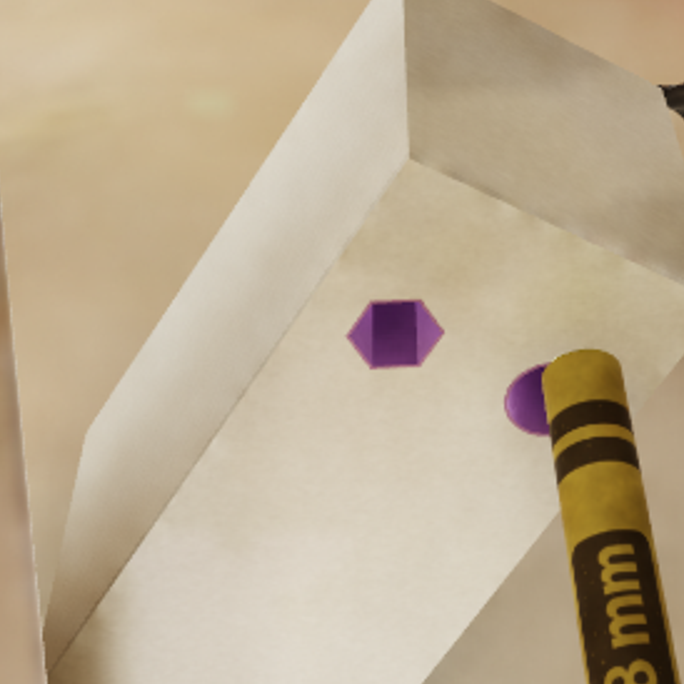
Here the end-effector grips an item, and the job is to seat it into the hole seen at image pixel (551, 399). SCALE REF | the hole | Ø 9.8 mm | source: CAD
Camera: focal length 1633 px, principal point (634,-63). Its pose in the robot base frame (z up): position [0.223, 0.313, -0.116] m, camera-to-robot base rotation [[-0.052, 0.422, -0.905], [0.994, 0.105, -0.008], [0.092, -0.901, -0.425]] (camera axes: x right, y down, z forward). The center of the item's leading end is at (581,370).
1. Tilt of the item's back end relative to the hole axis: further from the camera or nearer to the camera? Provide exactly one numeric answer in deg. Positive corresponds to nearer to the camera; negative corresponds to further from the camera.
-15
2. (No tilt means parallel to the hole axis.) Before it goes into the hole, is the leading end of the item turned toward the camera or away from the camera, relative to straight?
toward
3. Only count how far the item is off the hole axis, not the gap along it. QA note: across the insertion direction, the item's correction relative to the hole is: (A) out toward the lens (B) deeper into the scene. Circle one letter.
B
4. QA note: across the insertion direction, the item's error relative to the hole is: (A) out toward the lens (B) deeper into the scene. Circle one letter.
A
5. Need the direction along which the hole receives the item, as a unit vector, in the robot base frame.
[-0.98, -0.20, 0.00]
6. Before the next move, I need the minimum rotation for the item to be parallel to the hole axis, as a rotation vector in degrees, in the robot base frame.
[3, -15, -3]
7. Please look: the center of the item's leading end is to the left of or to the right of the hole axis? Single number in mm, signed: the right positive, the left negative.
3.5
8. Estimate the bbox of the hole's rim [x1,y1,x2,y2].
[507, 365, 594, 433]
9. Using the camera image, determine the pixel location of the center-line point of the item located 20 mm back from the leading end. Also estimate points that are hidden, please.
(611,555)
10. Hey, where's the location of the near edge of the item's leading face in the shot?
(577,347)
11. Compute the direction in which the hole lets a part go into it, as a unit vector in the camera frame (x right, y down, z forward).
[-0.14, -0.43, 0.89]
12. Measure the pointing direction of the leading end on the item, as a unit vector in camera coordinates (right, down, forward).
[-0.17, -0.65, 0.74]
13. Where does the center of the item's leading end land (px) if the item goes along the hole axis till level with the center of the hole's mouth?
(567,293)
